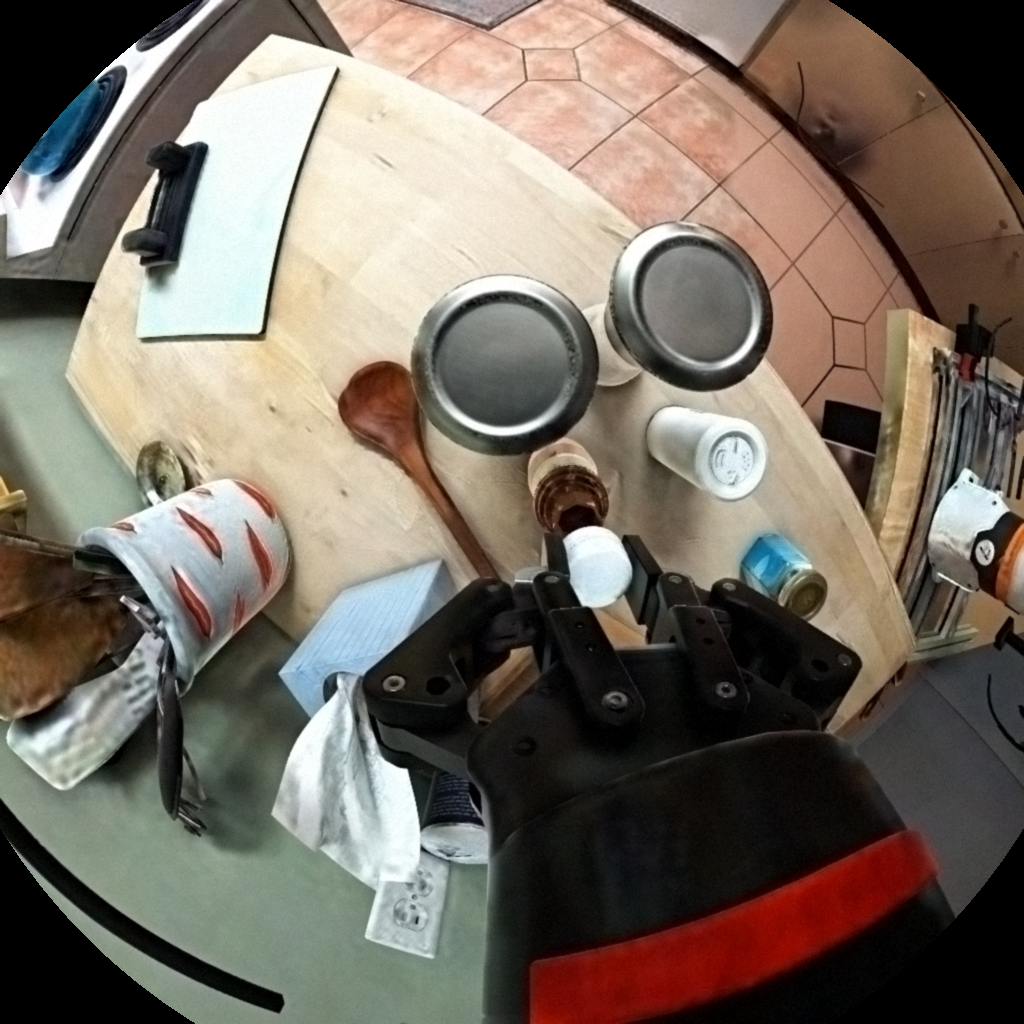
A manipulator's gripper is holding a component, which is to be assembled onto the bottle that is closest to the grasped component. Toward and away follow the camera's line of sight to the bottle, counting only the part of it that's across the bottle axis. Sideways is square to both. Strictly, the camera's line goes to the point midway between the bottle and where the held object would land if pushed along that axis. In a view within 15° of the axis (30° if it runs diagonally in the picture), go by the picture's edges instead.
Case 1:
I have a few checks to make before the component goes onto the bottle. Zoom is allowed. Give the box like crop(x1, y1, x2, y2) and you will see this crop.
crop(510, 460, 670, 620)
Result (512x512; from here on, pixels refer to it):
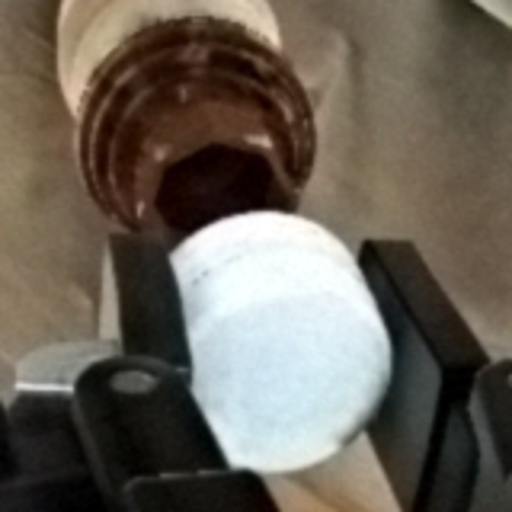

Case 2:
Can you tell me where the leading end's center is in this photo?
[255, 311]

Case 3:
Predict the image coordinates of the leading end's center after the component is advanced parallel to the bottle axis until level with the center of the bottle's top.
[232, 239]

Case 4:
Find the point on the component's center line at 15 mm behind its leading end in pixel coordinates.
[275, 368]

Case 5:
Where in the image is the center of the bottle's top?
[219, 210]

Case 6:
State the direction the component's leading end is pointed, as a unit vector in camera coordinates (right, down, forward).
[0.00, -0.37, 0.93]

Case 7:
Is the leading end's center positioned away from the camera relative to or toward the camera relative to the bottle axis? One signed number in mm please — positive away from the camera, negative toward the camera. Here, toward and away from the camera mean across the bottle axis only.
5.2

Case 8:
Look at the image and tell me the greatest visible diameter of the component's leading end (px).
221

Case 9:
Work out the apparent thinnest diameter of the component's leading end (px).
191

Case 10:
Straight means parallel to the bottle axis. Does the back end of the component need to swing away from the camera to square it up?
No

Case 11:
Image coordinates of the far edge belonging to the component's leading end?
[283, 399]

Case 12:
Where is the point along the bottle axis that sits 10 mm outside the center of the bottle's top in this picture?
[227, 233]

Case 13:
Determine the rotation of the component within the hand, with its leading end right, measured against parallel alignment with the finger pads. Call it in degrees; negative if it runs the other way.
0

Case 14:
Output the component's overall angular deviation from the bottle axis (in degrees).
5
